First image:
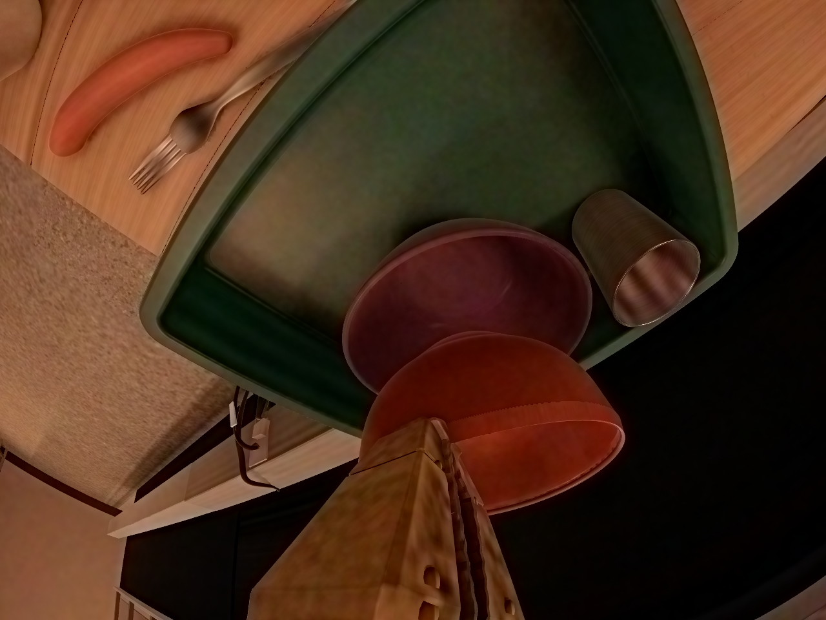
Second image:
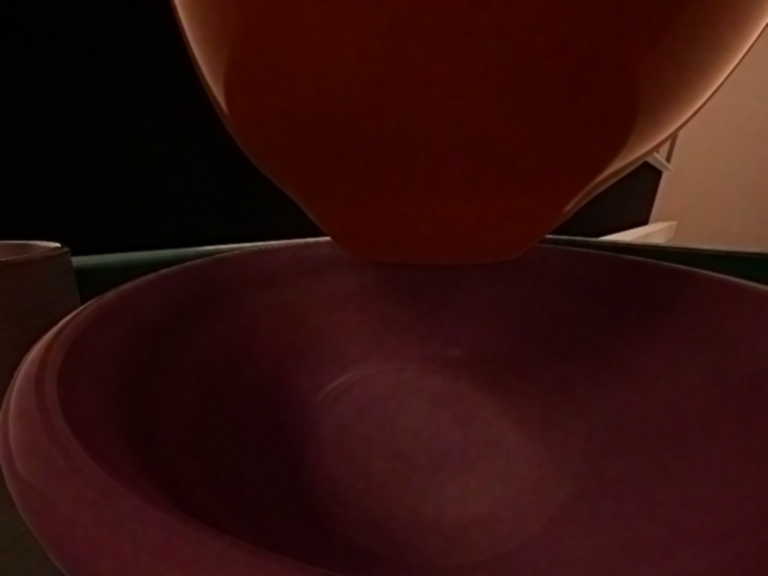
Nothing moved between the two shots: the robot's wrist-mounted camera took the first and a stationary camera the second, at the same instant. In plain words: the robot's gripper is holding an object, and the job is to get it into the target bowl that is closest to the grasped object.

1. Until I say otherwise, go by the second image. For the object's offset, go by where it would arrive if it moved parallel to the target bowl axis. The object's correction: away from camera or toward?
Toward the camera.
